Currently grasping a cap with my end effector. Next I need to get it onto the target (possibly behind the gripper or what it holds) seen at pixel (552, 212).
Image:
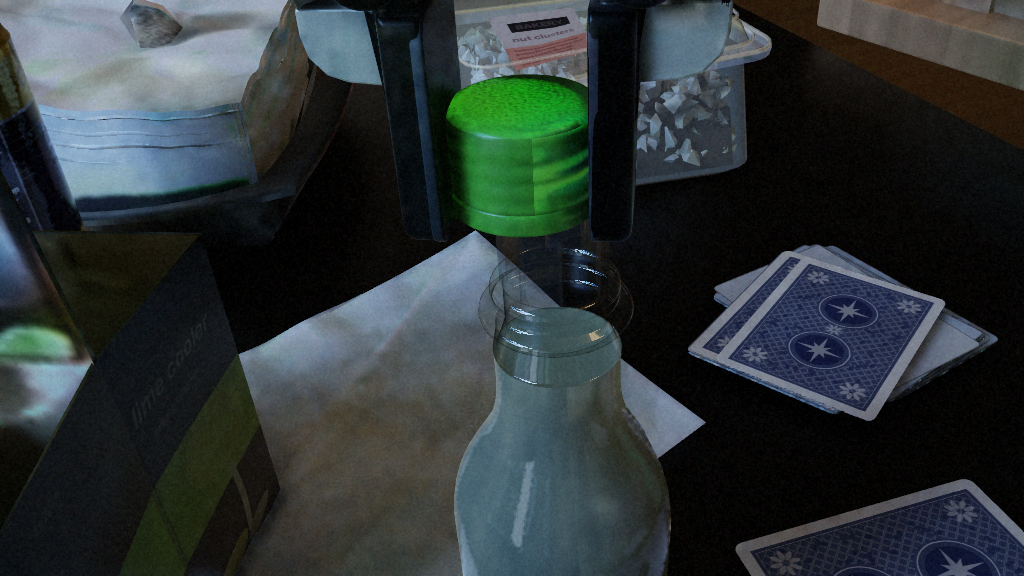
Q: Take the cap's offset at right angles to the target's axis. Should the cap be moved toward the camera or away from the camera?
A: away from the camera

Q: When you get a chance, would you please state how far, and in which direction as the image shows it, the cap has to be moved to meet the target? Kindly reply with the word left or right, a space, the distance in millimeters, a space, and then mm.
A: right 4.4 mm

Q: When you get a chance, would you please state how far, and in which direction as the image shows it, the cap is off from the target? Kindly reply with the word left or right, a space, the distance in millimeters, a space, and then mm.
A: left 4.4 mm
